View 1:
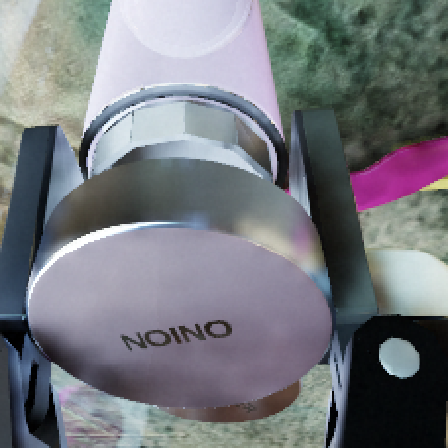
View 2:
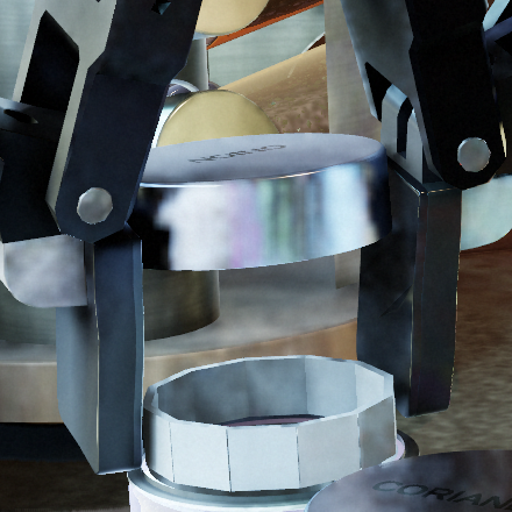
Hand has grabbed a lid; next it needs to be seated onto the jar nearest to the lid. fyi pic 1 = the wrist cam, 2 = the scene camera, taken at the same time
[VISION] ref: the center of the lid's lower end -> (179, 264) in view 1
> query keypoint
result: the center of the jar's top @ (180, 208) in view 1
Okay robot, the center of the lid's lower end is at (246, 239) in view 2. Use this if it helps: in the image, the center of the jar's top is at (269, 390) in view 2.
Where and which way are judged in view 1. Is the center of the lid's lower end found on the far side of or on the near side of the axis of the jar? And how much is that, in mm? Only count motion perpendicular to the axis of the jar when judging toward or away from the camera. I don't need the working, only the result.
Near side, 9 mm
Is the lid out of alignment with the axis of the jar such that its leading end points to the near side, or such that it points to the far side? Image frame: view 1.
Far side
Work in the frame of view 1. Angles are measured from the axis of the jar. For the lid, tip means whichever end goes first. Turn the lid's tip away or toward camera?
toward
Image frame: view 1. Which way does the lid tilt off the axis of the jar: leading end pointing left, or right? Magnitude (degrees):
Right, 1.0°
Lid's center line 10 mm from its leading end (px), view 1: (177, 317)
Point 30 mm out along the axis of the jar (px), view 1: (177, 349)
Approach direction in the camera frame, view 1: [0.06, -0.67, 0.74]
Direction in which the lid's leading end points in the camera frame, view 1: [0.08, -0.64, 0.77]
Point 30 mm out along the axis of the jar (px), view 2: (256, 190)
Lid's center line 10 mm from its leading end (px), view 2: (240, 173)
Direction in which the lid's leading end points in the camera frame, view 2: [0.07, 0.97, 0.21]
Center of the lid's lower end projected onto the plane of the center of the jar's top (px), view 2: (255, 374)
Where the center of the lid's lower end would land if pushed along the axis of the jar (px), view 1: (181, 173)
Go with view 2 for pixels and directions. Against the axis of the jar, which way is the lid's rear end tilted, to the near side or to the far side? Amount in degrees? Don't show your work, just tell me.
Far side, 2.6°
